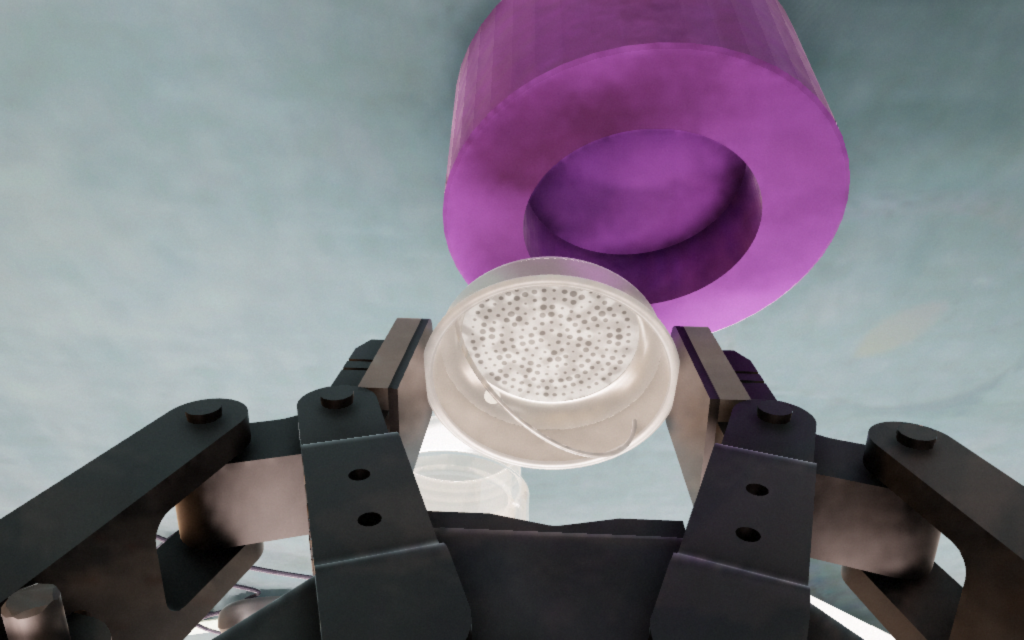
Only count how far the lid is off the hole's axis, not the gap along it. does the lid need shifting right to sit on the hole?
yes

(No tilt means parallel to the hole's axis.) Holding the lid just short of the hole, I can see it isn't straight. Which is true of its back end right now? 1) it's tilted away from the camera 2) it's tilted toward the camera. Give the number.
2

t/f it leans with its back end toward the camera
true

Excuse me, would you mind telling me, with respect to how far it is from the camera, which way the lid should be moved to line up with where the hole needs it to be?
Nearer the camera

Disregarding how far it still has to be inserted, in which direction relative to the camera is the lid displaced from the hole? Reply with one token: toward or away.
away

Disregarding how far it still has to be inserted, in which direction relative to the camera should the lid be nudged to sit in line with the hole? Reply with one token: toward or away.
toward
